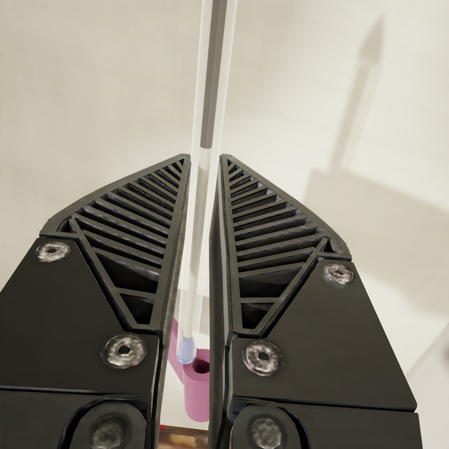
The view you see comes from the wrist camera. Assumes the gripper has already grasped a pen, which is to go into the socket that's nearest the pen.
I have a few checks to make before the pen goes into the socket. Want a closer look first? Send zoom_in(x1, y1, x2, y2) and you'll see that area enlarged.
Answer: zoom_in(140, 290, 270, 420)
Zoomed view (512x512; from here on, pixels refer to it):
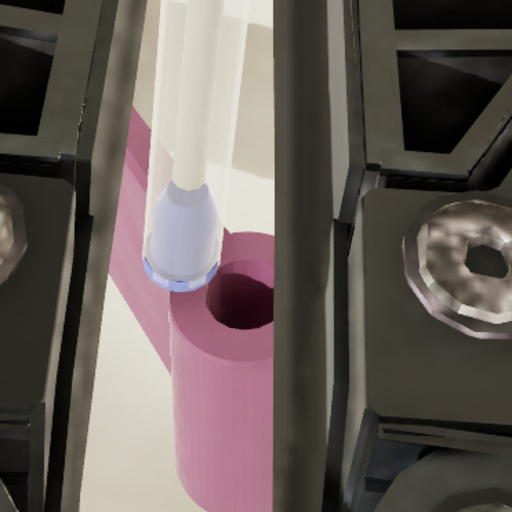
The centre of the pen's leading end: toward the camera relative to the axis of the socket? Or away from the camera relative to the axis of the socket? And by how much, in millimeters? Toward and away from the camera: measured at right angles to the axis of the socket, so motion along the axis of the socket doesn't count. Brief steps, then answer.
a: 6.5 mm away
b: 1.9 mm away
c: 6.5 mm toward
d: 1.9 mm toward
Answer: Leading end at [180, 265], socket at [245, 293]
Gap along the axis ≈ 13.7 mm
Pushed straight in, it lands at [183, 350]
Its miss has a component of 54.1 px toward the camera
Scale that way ≈ 8.26 px/mm
Offset = 54.1 / 8.26 = 6.5 mm
Answer: c
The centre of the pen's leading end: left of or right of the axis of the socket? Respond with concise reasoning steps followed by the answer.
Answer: Leading end at [180, 265], socket at [245, 293]
Gap along the axis ≈ 13.7 mm
Pushed straight in, it lands at [183, 350]
Its miss has a component of 63.2 px left
Scale that way ≈ 9.5 px/mm
Offset = 63.2 / 9.5 = 6.7 mm
Answer: left
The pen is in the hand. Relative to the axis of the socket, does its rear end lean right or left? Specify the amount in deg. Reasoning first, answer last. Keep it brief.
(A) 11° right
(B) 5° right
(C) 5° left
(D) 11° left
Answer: Leading end at [180, 265]
20 mm back along its center line: [193, 125]
If it were straight, that would be at [175, 123]
The difference has a component of 18.3 px right
At about 11.01 px/mm, that's 18.3 / 11.01 = 1.7 mm
Its rear end leans asin(1.7 / 20) = 5° that way, so its leading end points left
Answer: B
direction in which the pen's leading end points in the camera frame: [-0.12, 0.83, 0.55]
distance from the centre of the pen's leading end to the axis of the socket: 9.3 mm
